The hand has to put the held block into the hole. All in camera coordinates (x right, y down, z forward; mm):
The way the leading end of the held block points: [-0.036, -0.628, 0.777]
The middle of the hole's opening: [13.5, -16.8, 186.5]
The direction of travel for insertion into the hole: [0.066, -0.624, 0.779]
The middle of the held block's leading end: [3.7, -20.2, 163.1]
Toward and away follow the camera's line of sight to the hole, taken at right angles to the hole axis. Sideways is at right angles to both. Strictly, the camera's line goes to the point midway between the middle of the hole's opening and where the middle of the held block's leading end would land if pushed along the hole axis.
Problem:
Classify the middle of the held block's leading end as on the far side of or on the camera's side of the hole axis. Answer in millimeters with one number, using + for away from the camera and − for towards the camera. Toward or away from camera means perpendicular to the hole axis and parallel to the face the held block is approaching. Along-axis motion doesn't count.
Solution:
-17.1
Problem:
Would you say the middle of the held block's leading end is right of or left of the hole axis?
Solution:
Left
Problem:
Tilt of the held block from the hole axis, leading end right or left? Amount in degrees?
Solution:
Left, 6°
